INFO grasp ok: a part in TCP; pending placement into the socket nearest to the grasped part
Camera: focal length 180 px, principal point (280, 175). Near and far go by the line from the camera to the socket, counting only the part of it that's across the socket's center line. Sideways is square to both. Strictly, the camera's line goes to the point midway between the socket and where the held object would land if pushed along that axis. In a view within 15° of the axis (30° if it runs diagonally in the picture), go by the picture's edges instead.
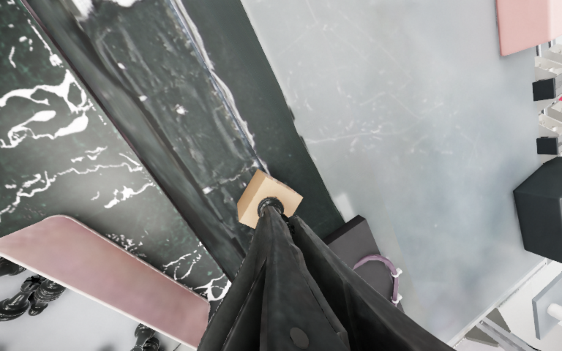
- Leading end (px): (270, 209)
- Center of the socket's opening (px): (270, 209)
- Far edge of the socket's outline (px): (277, 220)
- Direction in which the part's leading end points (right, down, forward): [-0.27, -0.17, 0.95]
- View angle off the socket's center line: 24°
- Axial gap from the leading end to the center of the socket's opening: 17.7 mm
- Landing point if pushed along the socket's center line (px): (265, 201)
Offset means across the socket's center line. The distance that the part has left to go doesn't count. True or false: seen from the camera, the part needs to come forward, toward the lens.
False
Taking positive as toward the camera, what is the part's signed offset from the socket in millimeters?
+8.3 mm
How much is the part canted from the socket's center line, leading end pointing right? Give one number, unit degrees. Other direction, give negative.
0
